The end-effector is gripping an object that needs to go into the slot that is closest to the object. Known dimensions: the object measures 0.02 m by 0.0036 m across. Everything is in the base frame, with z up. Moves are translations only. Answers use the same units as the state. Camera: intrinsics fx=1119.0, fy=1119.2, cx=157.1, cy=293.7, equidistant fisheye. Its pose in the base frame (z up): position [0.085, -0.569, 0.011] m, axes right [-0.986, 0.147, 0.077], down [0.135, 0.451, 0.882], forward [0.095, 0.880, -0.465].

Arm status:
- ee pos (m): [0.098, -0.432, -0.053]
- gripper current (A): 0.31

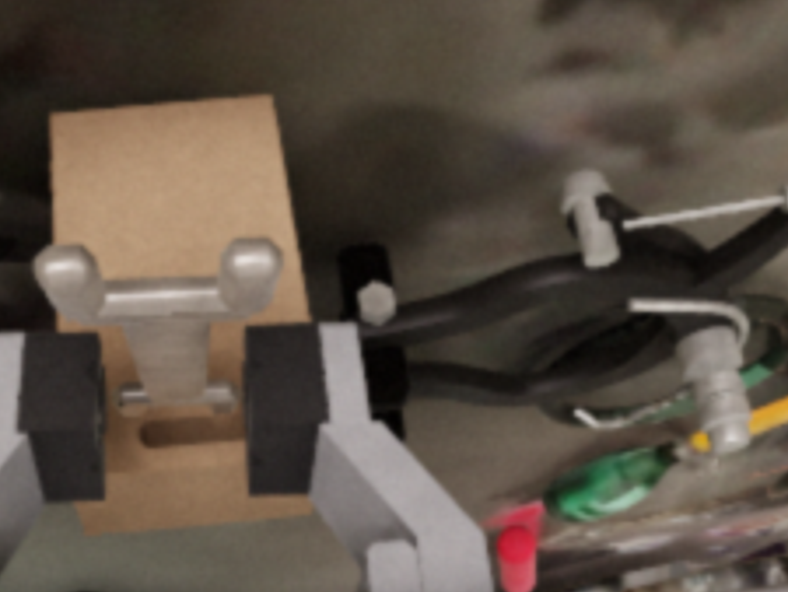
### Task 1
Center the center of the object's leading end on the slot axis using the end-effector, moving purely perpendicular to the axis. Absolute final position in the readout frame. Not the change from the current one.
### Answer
[0.094, -0.432, -0.049]
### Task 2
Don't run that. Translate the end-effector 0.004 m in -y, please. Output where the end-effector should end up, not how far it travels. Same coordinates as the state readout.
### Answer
[0.098, -0.436, -0.053]
